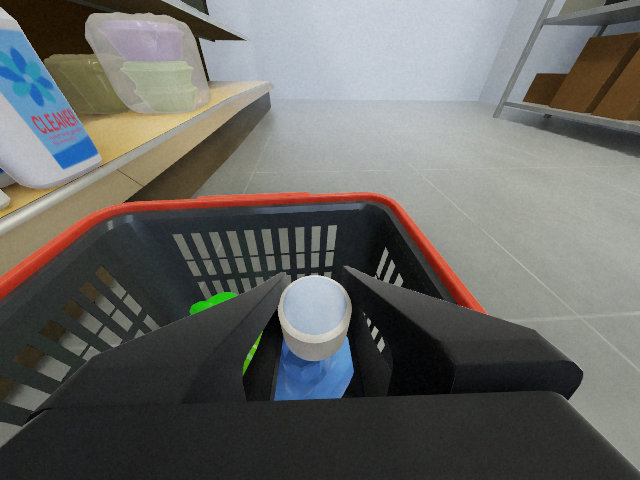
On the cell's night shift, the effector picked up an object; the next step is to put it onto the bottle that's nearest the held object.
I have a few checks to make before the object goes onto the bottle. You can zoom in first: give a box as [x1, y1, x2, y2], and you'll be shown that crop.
[260, 280, 380, 400]
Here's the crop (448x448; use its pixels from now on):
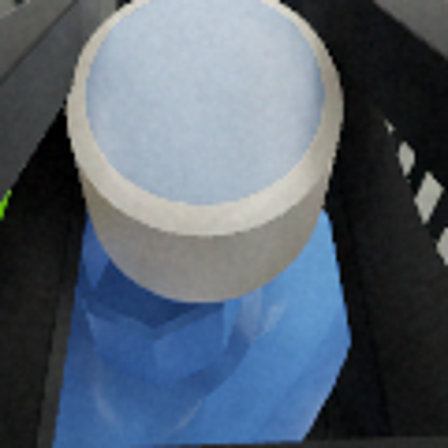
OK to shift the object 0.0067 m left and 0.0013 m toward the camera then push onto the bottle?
No. Swing the object's tail end 3.4° away from the camera, pivoting on its leading end. Then make that move, and guide it straight on.
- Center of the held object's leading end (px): (205, 174)
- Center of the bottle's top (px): (157, 240)
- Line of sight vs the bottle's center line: 24.0°
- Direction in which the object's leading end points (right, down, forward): [-0.01, 0.73, 0.68]
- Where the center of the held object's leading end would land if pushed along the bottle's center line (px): (206, 226)
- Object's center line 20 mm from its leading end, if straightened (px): (204, 82)
